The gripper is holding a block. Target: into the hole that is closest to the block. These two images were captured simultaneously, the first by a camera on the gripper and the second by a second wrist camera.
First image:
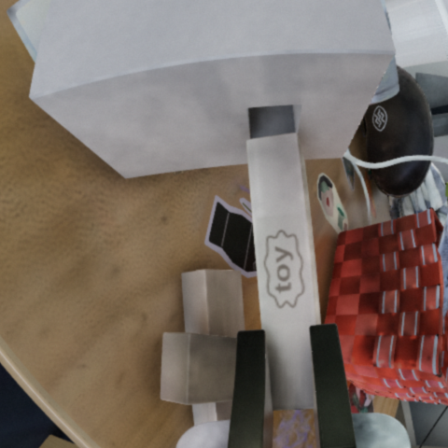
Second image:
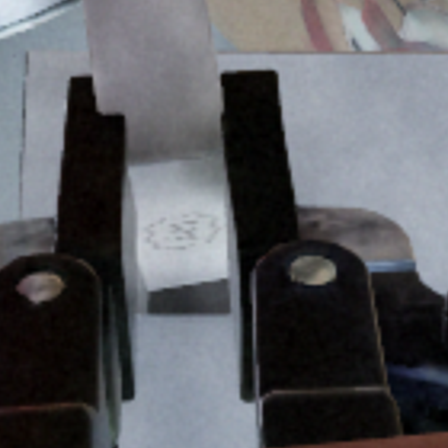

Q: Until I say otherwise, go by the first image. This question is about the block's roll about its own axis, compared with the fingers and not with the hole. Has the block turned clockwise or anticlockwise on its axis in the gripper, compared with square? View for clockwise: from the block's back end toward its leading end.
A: Anticlockwise
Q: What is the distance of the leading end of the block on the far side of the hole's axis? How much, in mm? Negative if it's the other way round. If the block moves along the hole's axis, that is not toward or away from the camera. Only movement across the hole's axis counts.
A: +3.1
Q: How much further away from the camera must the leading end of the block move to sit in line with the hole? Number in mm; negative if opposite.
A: -3.1
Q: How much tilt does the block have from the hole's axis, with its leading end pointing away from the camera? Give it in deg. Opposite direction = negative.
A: 0
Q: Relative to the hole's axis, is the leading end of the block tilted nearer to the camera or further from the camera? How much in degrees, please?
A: 0°
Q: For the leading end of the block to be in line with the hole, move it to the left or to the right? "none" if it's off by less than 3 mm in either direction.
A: none
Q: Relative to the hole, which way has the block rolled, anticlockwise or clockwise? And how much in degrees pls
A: Anticlockwise, 10°
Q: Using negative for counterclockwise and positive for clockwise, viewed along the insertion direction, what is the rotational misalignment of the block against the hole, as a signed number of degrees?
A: -10°
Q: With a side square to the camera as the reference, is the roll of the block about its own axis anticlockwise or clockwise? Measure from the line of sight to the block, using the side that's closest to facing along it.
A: Anticlockwise
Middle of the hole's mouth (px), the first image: (273, 125)
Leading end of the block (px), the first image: (277, 150)
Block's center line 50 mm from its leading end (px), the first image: (293, 314)
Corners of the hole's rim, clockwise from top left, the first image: (246, 108), (302, 104), (296, 140), (250, 143)
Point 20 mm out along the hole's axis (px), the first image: (279, 186)
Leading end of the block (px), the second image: (180, 209)
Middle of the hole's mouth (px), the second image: (185, 238)
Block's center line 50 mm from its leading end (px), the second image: (164, 120)
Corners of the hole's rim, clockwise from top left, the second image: (139, 162), (232, 163), (232, 315), (136, 315)
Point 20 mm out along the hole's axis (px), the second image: (181, 209)
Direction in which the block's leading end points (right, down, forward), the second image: [0.00, 0.31, 0.95]
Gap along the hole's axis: 7.2 mm
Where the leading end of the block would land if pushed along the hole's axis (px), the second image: (181, 219)
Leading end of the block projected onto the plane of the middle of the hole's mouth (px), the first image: (275, 129)
